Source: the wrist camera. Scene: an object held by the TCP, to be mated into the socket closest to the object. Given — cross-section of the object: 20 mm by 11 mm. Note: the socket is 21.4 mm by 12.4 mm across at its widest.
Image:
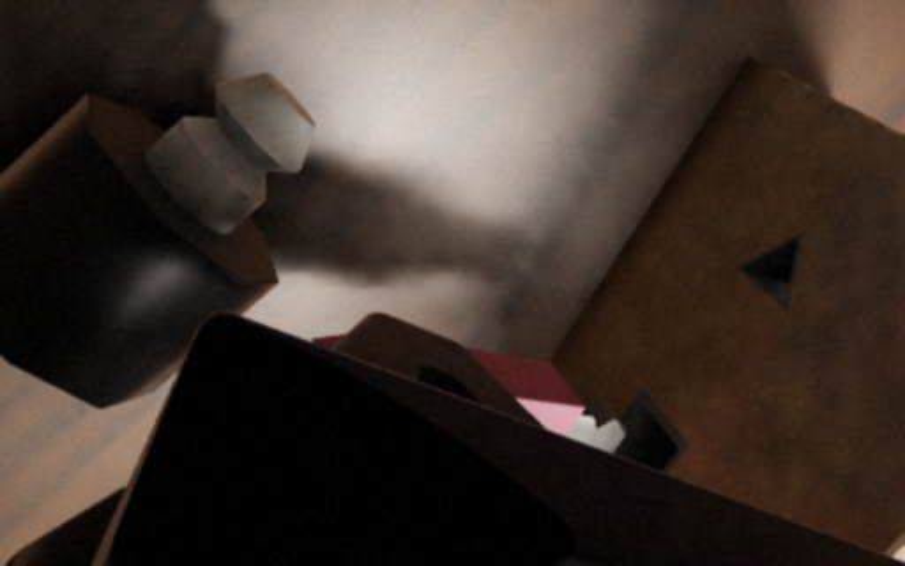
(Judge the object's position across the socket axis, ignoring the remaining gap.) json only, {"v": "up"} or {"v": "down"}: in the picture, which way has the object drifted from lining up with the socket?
{"v": "up"}

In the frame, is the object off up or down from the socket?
up

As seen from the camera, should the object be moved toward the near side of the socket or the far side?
far

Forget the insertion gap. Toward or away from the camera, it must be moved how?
Away from the camera
